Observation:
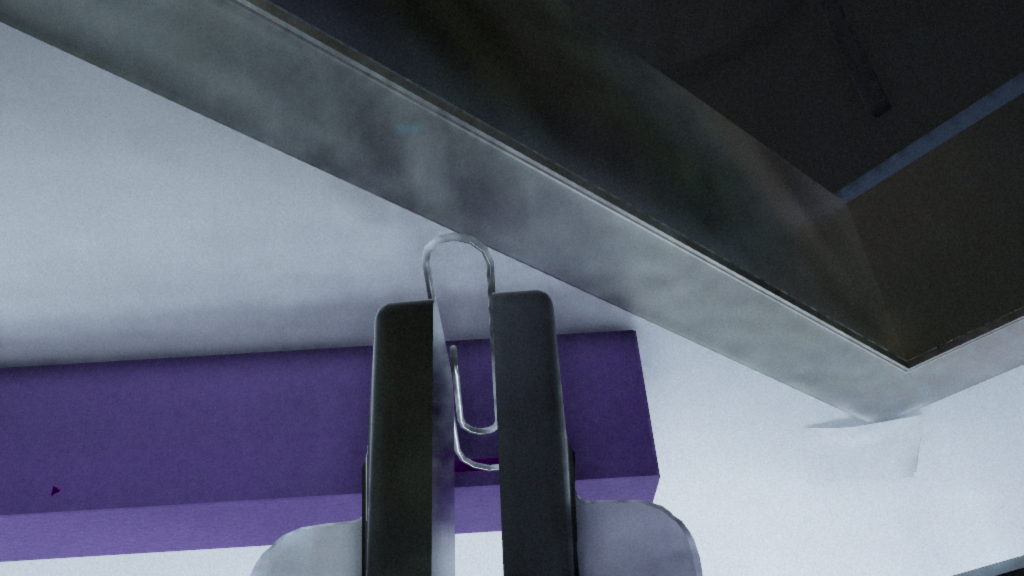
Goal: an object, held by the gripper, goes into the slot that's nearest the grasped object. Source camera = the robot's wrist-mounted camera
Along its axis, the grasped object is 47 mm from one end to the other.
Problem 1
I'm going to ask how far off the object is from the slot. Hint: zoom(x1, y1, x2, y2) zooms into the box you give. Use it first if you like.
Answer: zoom(370, 280, 610, 520)
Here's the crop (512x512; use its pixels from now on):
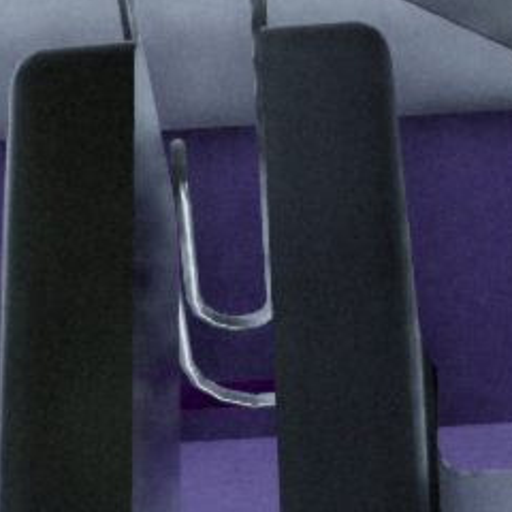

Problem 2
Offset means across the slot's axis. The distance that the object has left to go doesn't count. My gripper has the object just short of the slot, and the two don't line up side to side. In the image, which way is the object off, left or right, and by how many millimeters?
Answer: Right, 2 mm

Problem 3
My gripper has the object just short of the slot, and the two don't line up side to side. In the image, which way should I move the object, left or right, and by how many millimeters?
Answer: Left, 2 mm

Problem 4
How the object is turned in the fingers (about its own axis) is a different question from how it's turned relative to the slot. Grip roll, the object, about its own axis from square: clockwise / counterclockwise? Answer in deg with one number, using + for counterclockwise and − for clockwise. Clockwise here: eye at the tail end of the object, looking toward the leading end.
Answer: -7.4

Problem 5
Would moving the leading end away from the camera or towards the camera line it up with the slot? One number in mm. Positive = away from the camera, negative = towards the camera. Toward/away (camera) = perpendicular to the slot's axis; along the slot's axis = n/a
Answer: 2

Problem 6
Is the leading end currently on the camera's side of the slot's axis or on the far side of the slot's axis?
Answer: Camera's side

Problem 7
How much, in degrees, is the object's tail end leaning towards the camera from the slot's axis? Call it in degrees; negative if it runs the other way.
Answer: -11.4

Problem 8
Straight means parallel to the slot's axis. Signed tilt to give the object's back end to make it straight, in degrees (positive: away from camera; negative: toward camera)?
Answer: -11.4°
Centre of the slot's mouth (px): (223, 394)
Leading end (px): (253, 405)
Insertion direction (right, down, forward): [0.03, 0.58, 0.81]
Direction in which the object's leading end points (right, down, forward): [0.04, 0.73, 0.68]
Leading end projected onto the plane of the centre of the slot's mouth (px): (254, 410)
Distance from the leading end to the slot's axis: 3 mm
